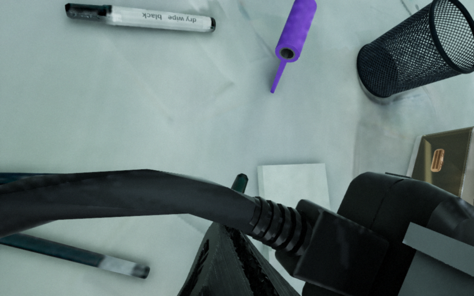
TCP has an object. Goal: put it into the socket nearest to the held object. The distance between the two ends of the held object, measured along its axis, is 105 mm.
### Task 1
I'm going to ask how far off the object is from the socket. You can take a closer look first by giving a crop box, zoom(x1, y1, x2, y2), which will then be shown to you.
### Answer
zoom(150, 0, 390, 240)
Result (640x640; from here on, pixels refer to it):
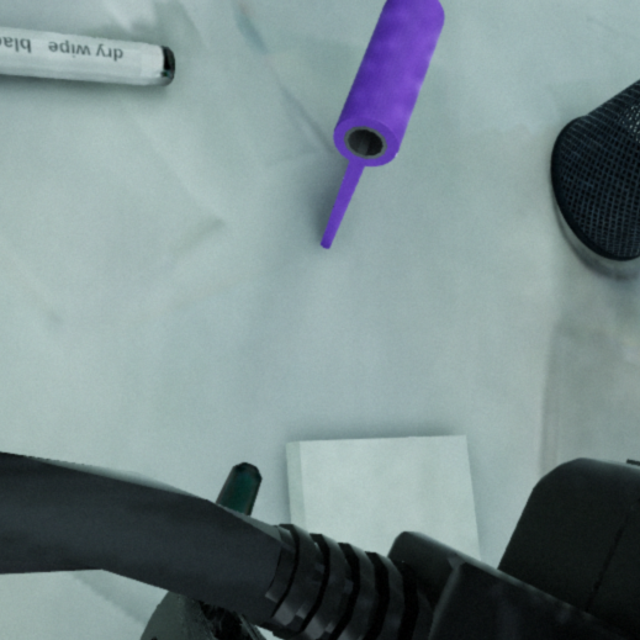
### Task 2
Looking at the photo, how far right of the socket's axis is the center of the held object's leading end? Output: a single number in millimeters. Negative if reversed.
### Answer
+1.7
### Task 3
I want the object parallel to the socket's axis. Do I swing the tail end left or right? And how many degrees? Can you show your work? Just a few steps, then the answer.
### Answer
Leading end at (250, 465)
10 mm back along its center line: (235, 502)
If it were straight, that would be at (236, 502)
The difference has a component of 0.5 px left
At about 4.0 px/mm, that's 0.5 / 4.0 = 0.1 mm
Its tail end leans asin(0.1 / 10) = 1° that way, so its leading end points right
=> 1° right
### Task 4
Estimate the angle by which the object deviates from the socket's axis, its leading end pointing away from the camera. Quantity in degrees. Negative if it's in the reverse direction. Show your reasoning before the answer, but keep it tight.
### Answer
If it were straight, the object would be seen about 79° from end-on
It's seen about 78° from end-on
Its tail end leans 79 - 78 = 1° toward the camera, so its leading end points away from the camera
=> +1
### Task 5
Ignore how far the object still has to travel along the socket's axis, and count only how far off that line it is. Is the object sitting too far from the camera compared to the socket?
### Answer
No
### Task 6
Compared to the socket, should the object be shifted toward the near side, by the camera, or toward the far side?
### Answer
Toward the far side, 6.1 mm.
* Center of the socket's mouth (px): (365, 143)
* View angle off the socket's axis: 49°
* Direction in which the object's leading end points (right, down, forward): [0.36, -0.88, 0.30]
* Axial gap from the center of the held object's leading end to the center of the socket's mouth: 110.4 mm
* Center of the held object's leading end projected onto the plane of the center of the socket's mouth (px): (375, 131)
